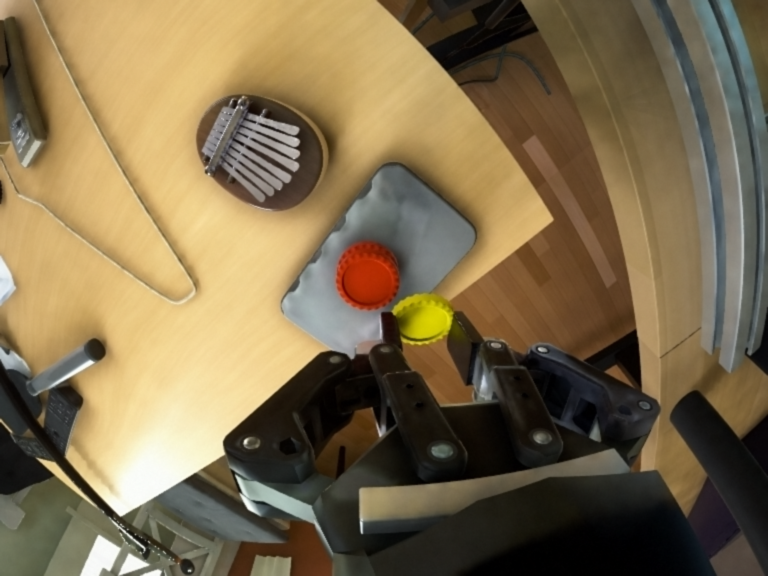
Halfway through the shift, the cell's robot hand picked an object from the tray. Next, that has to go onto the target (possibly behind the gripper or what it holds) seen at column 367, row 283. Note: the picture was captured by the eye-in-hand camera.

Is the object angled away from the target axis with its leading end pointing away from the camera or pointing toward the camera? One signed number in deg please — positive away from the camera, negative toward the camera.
-16
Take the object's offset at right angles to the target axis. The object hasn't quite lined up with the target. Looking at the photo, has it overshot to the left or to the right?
It has overshot to the right.
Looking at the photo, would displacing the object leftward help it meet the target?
Yes
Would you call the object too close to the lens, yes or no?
No
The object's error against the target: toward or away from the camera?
Away
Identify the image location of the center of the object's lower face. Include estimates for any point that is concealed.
[421, 315]
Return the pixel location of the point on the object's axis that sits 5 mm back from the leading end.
[423, 323]
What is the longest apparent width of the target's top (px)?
64 px
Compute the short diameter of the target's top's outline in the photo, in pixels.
57 px
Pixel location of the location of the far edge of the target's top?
[370, 311]
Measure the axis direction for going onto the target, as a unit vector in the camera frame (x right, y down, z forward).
[0.00, -0.44, 0.90]
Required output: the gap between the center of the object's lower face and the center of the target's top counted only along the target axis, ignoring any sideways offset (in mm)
8.2 mm
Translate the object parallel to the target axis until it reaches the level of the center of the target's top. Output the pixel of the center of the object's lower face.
[420, 307]
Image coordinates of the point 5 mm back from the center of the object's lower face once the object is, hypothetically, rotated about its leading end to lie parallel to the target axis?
[422, 321]
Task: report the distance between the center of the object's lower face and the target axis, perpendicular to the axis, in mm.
30.5 mm
